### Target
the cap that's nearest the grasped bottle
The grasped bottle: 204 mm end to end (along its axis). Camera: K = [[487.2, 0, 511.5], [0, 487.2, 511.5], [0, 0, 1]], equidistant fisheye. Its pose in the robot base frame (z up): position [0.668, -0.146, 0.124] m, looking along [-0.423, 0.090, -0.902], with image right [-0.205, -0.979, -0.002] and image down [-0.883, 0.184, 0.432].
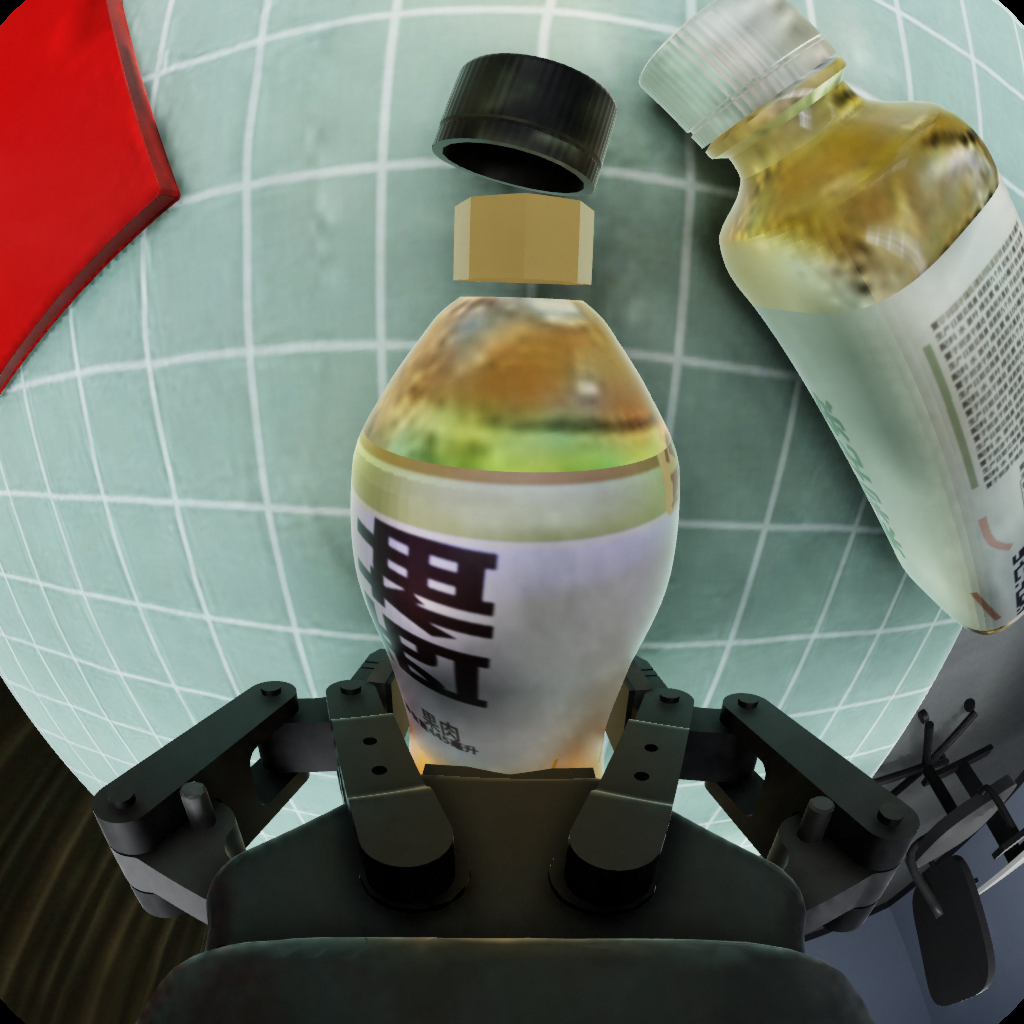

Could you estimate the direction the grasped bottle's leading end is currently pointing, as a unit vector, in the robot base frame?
[0.97, -0.23, -0.01]
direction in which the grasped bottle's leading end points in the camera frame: [0.03, -0.90, -0.43]
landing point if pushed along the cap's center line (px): (534,174)
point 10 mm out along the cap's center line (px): (498,216)
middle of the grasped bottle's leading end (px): (524,206)

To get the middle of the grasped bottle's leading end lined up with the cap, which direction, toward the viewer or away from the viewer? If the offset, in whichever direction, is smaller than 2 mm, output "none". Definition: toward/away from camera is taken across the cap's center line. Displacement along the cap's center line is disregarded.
none

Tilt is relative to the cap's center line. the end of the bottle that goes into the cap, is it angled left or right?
left

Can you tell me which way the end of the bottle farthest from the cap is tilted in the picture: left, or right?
Right

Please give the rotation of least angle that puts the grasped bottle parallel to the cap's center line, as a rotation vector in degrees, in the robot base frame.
[0, 0, -14]
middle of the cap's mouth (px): (513,168)
